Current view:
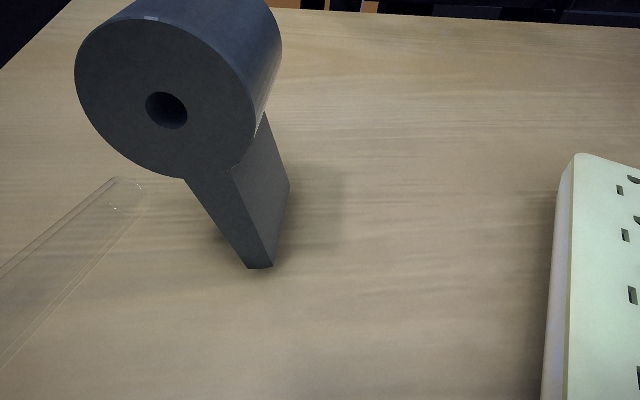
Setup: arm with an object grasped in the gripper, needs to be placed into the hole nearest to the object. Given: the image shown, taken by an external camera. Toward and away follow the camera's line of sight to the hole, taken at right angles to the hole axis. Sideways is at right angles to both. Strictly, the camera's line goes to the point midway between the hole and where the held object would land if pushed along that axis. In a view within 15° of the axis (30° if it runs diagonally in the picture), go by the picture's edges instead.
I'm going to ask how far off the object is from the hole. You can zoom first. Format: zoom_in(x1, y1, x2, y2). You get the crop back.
zoom_in(0, 60, 320, 380)
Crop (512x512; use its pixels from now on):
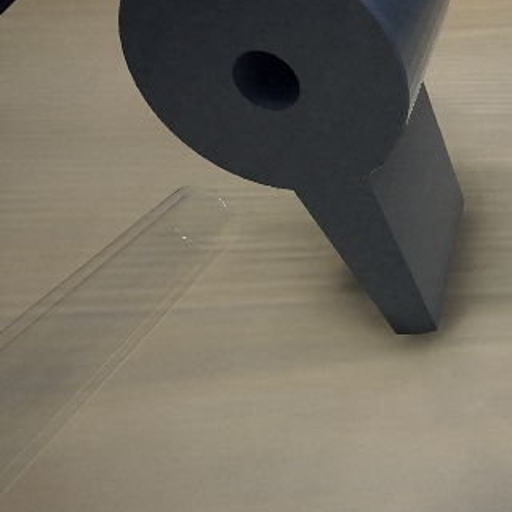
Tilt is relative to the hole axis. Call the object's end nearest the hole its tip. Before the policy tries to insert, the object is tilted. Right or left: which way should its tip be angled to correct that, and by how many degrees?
Left, 8.3 degrees
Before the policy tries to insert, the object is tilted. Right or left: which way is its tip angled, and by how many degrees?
Right, 8.3 degrees
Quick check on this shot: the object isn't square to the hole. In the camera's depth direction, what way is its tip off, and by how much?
Away from the camera, 11.4°
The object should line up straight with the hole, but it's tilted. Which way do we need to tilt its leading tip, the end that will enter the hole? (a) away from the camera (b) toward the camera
b
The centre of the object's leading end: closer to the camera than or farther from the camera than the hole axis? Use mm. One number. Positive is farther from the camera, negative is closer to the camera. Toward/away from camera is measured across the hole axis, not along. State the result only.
2.0
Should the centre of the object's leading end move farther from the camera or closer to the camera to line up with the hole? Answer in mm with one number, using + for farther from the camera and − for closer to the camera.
-2.0
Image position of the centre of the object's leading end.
(204, 216)
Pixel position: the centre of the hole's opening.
(266, 81)
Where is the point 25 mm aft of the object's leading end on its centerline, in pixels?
(76, 336)
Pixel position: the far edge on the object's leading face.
(187, 239)
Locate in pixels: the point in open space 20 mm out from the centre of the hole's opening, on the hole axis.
(212, 154)
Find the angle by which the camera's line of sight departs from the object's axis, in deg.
39.7°
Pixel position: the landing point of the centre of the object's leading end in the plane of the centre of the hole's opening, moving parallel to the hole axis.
(280, 102)
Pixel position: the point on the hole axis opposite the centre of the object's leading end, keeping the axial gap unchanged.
(183, 193)
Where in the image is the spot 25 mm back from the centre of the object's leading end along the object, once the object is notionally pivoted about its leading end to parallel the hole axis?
(95, 379)
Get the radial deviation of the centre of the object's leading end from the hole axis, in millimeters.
4.1 mm
